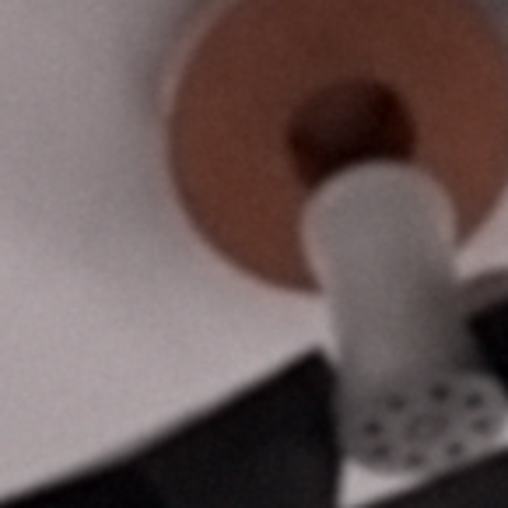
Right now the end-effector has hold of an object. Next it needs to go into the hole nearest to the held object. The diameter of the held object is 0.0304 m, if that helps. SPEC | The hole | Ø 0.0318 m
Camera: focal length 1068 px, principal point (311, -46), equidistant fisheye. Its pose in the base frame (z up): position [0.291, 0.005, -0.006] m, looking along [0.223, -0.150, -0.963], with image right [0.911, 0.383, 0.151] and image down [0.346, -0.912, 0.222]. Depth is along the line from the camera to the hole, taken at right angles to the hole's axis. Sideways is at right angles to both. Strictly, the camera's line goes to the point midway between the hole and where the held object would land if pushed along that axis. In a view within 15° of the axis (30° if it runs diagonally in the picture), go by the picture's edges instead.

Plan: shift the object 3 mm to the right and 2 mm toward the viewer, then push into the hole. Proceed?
No. Tilt the object's back end 8 degrees to the right and 12 degrees toward the viewer, pivoting on its leading end. Then make that move, and push it straight in.

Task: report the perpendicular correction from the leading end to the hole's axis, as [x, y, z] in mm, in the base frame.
[0.6, 3.0, 0.0]

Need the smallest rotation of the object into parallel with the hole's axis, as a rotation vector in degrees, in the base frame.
[-14, -3, 0]

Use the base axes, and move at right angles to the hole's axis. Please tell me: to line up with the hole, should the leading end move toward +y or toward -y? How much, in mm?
3 mm +y

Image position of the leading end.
(375, 218)

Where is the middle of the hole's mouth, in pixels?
(352, 140)

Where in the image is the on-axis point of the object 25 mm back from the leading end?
(396, 303)

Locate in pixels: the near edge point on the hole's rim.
(325, 84)

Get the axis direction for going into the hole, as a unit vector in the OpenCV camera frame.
[-0.15, -0.22, 0.96]

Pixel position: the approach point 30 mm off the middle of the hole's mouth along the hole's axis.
(378, 195)

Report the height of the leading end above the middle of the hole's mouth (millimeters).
35

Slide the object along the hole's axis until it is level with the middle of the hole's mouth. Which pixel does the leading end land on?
(344, 151)

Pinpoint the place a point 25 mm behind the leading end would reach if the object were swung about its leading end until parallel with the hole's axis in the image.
(403, 278)
